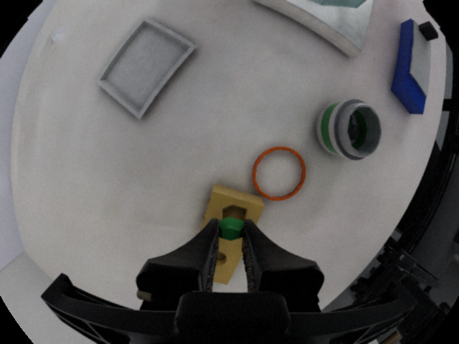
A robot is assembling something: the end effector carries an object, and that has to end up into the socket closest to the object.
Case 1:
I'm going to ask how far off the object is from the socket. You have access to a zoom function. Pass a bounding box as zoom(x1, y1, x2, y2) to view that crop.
zoom(200, 160, 300, 260)
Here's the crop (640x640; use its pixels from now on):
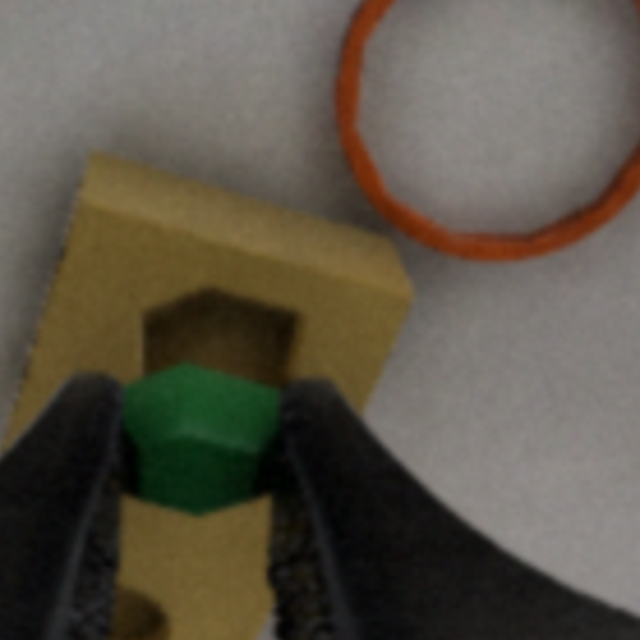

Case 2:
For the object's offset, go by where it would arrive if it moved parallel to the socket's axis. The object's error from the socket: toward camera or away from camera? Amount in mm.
Toward camera, 5.8 mm.

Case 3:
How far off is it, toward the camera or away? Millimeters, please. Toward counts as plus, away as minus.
+5.8 mm

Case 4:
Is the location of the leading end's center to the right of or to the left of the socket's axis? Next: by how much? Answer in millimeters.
2.7 mm left

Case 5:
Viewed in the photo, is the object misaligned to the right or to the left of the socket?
Left

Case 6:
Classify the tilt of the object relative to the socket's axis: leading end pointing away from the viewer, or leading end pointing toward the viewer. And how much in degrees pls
1° away

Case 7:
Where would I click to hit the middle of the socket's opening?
(216, 357)

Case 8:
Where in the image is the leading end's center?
(196, 415)

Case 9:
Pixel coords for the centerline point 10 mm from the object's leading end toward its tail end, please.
(195, 461)

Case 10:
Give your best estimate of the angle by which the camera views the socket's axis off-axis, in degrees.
28

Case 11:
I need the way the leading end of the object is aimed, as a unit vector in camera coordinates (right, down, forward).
[0.01, -0.22, 0.97]

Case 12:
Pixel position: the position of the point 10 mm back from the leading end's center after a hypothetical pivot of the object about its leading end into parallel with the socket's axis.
(196, 463)
